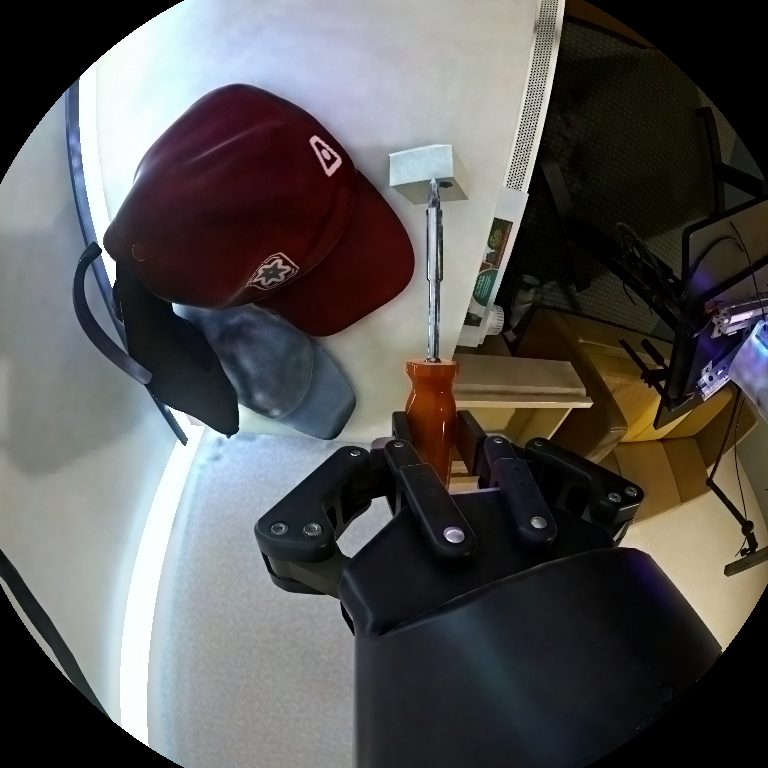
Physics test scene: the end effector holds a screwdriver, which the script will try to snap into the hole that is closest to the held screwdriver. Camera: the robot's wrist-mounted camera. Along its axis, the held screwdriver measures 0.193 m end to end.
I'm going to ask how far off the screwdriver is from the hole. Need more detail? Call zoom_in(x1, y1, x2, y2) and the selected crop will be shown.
zoom_in(370, 130, 470, 230)
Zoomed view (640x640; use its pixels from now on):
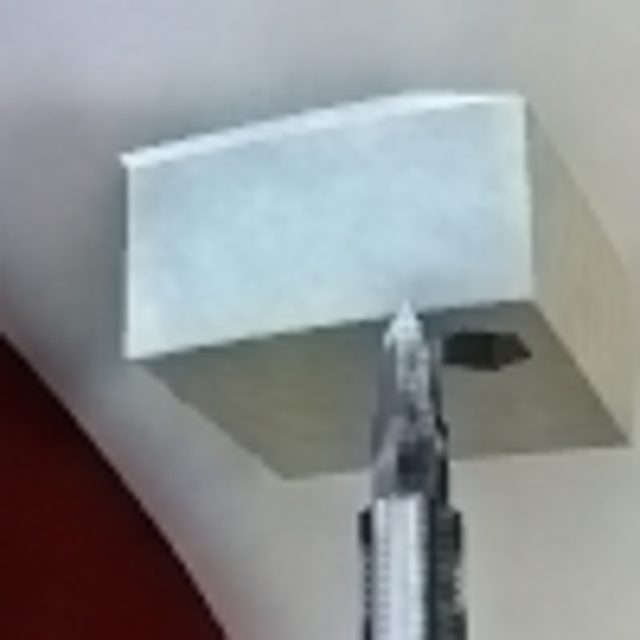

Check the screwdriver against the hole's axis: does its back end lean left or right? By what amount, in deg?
Right, 1°

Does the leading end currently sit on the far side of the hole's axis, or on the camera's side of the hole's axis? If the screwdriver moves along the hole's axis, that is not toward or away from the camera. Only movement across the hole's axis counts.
Camera's side

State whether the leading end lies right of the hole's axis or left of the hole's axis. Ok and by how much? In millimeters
Left, 6.7 mm

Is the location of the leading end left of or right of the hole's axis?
Left
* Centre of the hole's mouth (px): [479, 350]
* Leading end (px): [406, 306]
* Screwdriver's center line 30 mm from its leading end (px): [413, 602]
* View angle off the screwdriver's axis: 62°
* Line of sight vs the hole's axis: 64°
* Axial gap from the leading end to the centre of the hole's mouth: 3.5 mm
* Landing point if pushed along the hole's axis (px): [405, 274]
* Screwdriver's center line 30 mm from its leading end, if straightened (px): [409, 603]
